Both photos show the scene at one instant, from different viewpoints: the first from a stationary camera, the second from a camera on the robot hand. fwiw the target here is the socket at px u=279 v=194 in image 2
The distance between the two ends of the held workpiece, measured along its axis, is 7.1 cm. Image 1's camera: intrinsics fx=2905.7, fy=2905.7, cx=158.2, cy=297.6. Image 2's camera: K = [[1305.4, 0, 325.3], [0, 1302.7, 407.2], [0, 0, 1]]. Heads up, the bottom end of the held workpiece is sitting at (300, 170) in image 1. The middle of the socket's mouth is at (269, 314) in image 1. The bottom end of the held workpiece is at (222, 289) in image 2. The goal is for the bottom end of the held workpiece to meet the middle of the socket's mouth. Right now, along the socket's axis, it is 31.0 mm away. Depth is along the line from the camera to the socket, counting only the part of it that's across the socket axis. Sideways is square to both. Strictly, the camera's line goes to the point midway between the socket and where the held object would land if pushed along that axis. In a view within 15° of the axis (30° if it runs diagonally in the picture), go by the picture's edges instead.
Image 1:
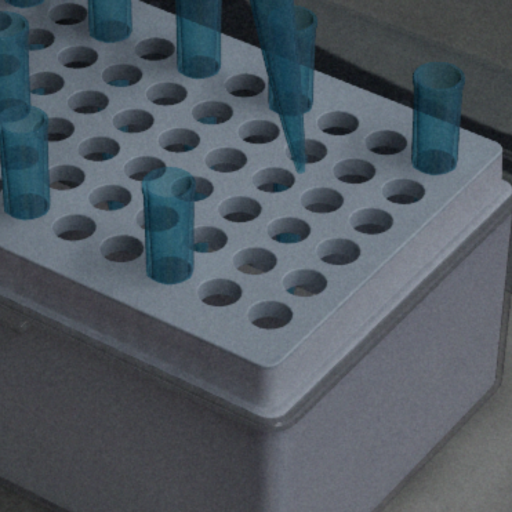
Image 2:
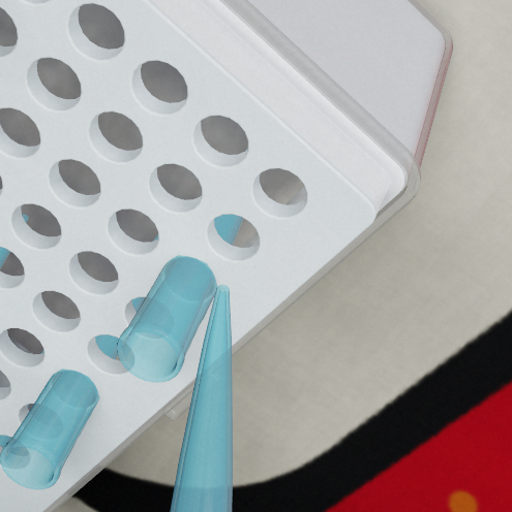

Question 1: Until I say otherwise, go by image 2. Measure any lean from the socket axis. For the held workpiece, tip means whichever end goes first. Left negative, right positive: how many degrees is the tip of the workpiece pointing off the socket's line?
-14°

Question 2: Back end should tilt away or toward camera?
toward

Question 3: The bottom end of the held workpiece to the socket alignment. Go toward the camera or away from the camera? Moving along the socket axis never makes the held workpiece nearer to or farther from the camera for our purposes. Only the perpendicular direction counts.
Away

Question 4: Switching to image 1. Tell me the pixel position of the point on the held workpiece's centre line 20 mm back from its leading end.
(286, 88)

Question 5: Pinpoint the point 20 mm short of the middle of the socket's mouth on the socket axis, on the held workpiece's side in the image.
(270, 221)

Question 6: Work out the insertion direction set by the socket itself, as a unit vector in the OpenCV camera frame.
[0.02, 0.77, 0.64]

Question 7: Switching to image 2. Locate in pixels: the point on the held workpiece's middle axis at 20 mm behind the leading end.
(210, 417)

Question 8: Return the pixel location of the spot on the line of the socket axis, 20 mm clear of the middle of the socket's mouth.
(241, 272)

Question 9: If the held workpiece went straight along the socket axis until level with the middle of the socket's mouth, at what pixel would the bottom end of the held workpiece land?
(284, 163)

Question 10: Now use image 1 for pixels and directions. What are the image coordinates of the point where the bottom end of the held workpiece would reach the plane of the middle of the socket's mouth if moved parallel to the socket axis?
(298, 315)

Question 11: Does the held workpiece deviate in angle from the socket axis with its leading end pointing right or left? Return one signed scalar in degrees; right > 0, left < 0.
+7

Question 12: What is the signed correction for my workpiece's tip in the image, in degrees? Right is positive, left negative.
-7°
